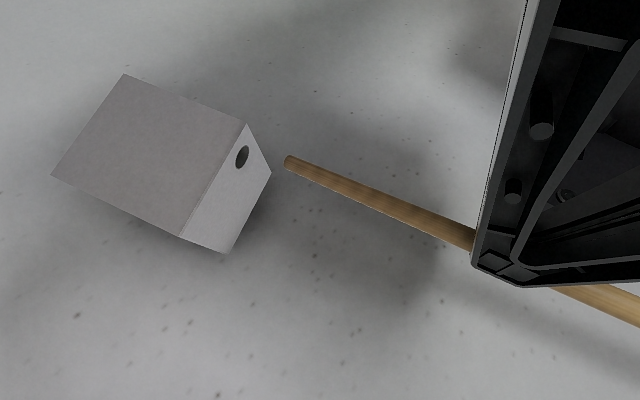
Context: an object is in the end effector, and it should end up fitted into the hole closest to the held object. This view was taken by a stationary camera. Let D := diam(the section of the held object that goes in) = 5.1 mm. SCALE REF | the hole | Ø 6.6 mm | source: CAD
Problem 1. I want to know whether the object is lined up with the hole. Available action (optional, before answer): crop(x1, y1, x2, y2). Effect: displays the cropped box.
crop(210, 30, 400, 220)
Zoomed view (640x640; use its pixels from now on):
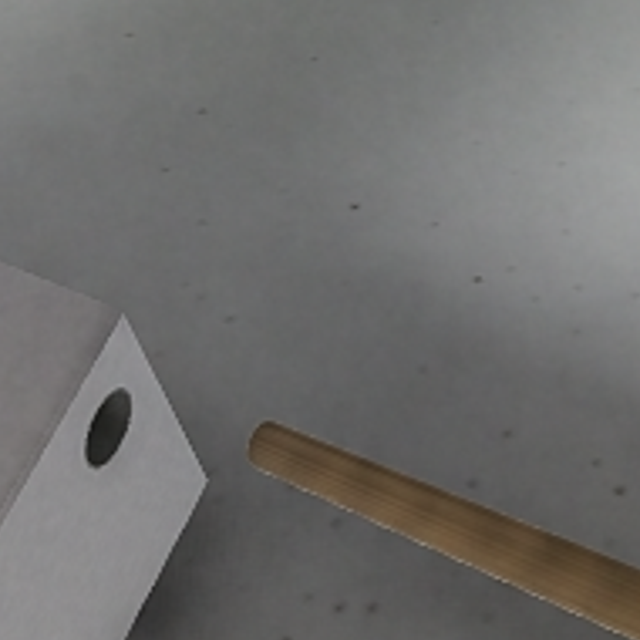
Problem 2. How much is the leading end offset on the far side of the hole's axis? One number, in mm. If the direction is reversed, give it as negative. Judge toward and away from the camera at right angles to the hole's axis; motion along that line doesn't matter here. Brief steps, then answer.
Leading end at [254, 440], hole at [108, 429]
Gap along the axis ≈ 10.4 mm
Pushed straight in, it lands at [146, 395]
Its miss has a component of 22.1 px away from the camera
Scale that way ≈ 4.98 px/mm
Offset = 22.1 / 4.98 = 4.4 mm
Final answer: 4.4
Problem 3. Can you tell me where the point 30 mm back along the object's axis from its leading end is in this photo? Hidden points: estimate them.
[586, 582]
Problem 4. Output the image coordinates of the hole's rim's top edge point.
[123, 391]
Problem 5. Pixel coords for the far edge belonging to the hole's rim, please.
[124, 434]
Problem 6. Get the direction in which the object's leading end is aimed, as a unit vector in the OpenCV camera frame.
[-0.90, -0.40, 0.16]
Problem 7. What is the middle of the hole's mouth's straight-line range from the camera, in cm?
9.1 cm
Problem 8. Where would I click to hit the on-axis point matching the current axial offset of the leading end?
[221, 476]
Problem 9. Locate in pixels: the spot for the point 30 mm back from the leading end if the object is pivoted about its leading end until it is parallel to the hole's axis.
[588, 577]
